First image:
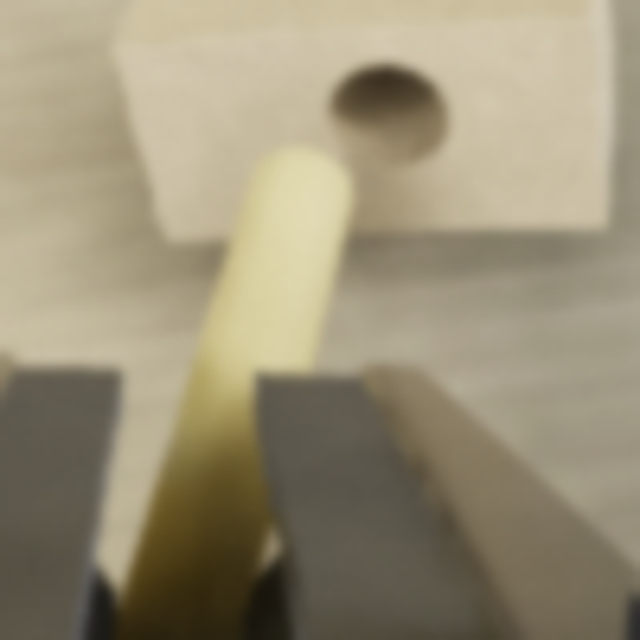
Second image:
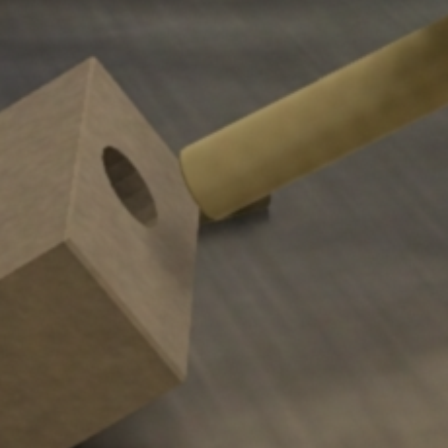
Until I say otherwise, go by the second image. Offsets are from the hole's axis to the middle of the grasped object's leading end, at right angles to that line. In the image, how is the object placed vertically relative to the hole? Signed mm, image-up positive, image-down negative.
-4.0 mm
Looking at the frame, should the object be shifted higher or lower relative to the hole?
Higher
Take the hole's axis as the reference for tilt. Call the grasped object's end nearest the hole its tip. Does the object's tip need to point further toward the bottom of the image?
Yes
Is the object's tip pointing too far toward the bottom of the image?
No
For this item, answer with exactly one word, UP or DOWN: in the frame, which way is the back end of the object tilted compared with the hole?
DOWN
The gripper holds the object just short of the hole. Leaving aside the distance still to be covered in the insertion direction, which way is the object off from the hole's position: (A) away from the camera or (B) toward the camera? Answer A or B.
B
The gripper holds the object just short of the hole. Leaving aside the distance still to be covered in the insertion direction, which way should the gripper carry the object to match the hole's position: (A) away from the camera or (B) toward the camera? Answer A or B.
A
